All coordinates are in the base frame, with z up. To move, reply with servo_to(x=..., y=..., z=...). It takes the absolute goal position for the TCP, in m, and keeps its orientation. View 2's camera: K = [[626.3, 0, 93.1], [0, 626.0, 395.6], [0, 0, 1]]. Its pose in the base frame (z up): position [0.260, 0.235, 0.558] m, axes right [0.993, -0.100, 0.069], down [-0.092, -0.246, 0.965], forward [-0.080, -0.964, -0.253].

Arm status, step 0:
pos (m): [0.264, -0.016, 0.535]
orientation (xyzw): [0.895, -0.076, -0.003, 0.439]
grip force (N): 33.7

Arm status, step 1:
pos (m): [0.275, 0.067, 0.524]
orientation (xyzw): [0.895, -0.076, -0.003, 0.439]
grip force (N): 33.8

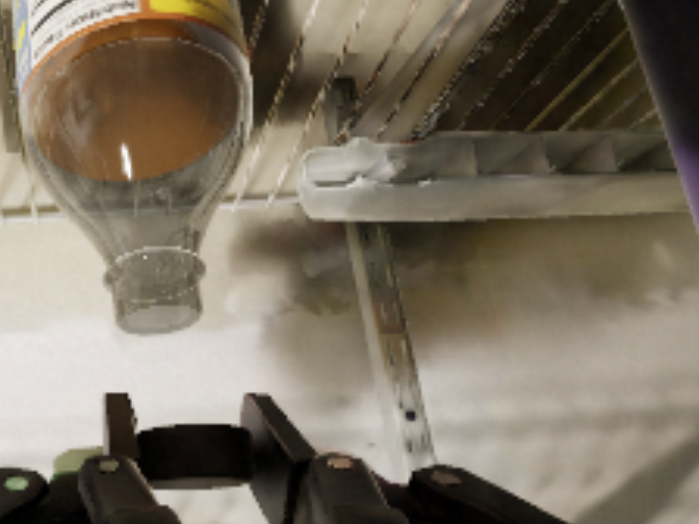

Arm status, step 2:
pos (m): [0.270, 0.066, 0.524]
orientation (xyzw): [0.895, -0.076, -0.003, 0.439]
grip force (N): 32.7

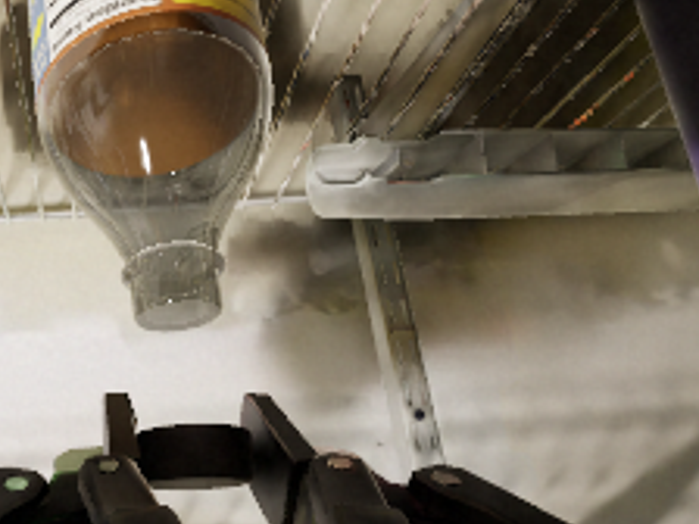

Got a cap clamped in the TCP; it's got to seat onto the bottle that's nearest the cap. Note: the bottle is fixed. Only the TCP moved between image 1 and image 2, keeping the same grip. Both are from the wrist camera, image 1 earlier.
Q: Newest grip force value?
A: 32.7 N

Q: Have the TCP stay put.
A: servo_to(x=0.270, y=0.066, z=0.524)

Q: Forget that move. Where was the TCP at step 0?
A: [0.264, -0.016, 0.535]
